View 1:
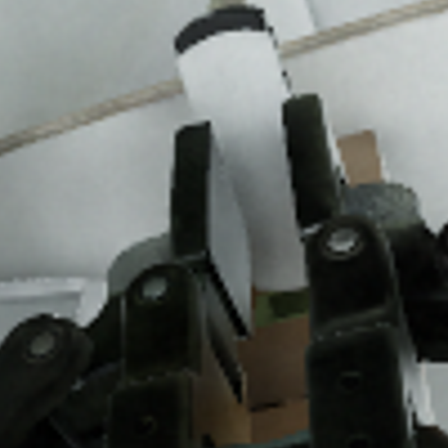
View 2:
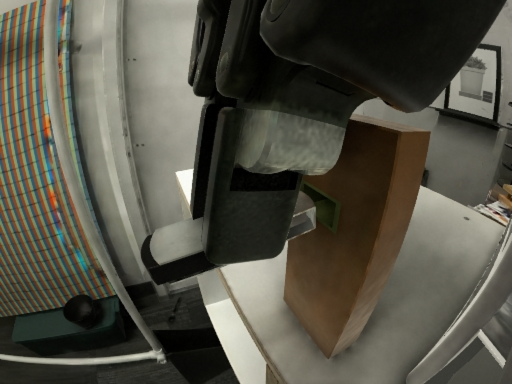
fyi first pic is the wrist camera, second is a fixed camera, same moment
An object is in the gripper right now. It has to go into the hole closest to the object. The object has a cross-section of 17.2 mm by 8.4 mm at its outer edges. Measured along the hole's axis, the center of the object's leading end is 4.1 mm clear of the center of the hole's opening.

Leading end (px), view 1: (304, 286)
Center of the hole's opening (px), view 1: (310, 297)
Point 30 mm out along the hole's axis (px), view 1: (266, 166)
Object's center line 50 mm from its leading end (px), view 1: (225, 42)
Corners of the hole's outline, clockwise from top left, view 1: (267, 296), (354, 274), (356, 299), (266, 322)
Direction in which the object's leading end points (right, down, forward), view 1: [0.30, 0.87, 0.40]
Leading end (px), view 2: (308, 202)
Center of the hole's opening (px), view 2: (317, 204)
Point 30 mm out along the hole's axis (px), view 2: (237, 225)
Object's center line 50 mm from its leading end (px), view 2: (162, 255)
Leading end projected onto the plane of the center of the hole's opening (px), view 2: (318, 200)
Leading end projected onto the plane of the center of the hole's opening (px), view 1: (310, 303)
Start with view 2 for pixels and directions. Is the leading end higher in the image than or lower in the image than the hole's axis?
Higher
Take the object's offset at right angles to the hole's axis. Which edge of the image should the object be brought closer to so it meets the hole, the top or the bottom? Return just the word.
bottom
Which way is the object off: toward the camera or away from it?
Toward the camera, 1.1 mm.
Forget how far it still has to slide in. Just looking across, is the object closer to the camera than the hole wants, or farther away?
closer
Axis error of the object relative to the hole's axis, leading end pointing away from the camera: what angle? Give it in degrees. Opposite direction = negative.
-4
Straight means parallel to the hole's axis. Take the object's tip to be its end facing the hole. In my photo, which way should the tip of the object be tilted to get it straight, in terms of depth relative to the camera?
Away from the camera
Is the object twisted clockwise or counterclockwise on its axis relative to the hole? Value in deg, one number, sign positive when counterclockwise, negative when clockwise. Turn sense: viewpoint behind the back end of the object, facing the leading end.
0
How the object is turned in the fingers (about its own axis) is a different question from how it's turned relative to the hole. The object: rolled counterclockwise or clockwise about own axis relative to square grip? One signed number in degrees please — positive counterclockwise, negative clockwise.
0
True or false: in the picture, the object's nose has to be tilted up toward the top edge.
False
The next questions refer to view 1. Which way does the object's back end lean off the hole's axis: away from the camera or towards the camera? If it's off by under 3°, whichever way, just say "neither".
Away
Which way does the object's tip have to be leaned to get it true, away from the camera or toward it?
Away
